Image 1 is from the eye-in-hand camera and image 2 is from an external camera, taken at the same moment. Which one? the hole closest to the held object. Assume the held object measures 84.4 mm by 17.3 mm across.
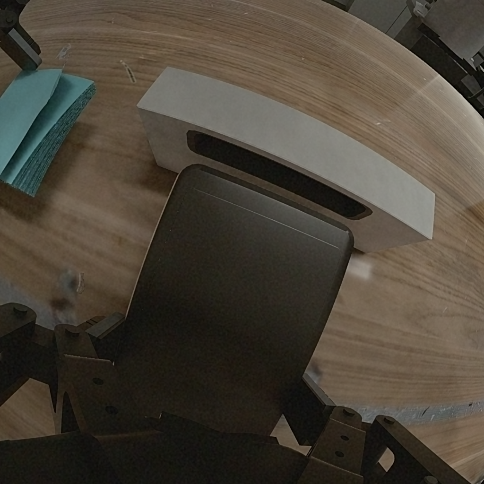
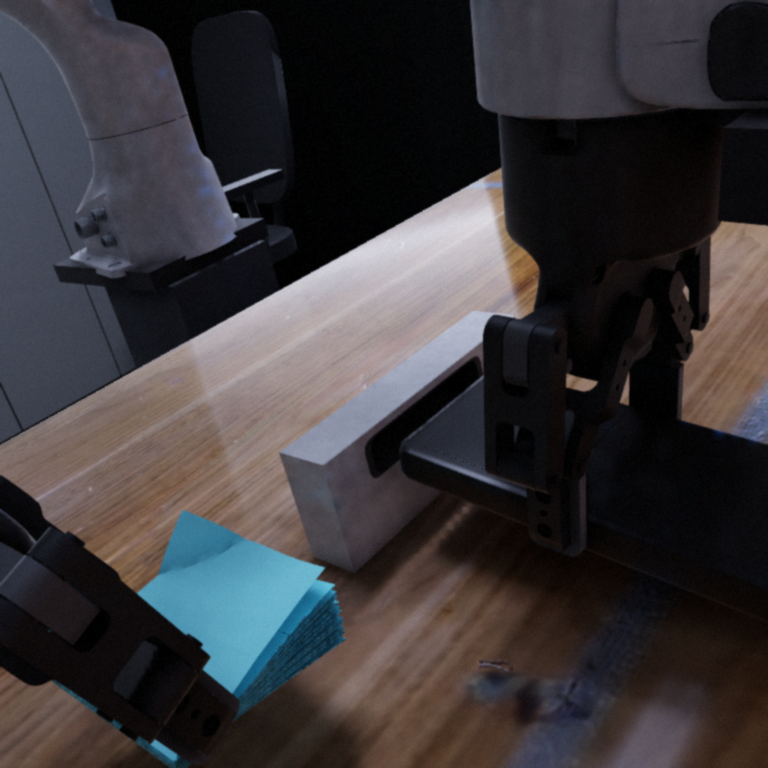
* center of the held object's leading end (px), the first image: (275, 195)
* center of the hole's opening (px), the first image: (281, 176)
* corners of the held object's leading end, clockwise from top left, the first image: (194, 158), (354, 226), (338, 229), (196, 169)
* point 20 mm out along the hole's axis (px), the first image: (267, 215)
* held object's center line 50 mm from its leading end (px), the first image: (234, 302)
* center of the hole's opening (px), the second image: (429, 413)
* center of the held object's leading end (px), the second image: (445, 416)
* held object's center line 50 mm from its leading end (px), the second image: (536, 447)
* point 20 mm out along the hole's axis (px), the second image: (461, 420)
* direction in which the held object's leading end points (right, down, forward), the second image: [-0.77, -0.25, 0.58]
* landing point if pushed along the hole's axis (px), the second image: (429, 413)
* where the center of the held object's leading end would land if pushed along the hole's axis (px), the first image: (282, 177)
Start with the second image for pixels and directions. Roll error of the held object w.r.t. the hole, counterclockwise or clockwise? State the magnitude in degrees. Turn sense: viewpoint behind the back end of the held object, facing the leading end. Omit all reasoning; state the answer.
clockwise, 1°
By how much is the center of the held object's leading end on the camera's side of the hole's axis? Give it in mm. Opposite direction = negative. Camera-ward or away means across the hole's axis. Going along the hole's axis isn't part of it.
-0.4
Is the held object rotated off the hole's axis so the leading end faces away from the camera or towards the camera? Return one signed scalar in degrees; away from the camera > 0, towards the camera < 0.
-5
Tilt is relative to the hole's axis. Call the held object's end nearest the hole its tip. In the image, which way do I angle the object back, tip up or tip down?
Tip down
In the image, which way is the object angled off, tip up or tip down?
Tip up
